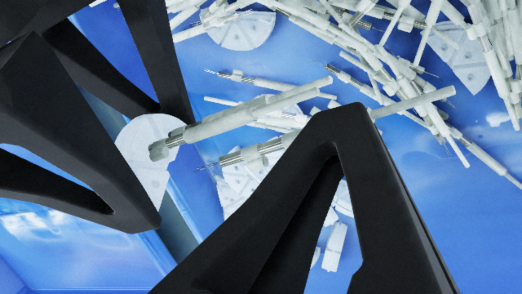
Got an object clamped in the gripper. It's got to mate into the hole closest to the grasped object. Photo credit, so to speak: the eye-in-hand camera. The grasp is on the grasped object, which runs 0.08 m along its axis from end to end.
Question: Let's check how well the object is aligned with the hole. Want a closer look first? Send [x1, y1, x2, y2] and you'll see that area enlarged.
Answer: [110, 120, 270, 280]
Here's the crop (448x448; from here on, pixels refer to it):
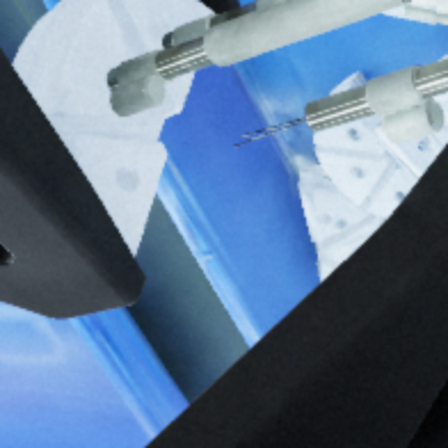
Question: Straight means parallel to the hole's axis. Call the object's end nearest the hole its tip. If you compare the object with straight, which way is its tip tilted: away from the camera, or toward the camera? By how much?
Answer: Toward the camera, 3.8 degrees
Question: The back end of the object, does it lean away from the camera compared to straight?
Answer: Yes
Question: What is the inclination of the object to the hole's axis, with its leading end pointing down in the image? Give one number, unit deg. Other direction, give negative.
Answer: 0.6
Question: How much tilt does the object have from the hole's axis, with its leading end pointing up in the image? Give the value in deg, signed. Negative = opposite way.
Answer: -0.6
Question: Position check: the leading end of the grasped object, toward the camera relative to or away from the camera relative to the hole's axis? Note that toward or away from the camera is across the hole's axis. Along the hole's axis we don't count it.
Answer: Away
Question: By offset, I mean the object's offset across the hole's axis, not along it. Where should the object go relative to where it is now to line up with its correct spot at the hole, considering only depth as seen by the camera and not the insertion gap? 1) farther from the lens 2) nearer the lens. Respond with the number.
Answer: 2
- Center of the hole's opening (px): (125, 177)
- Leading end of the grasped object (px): (236, 141)
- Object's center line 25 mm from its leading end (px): (424, 83)
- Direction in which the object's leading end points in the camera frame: [-0.84, 0.26, 0.47]
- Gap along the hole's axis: 16.3 mm
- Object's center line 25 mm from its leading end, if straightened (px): (417, 88)
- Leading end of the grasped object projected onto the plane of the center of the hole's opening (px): (134, 172)
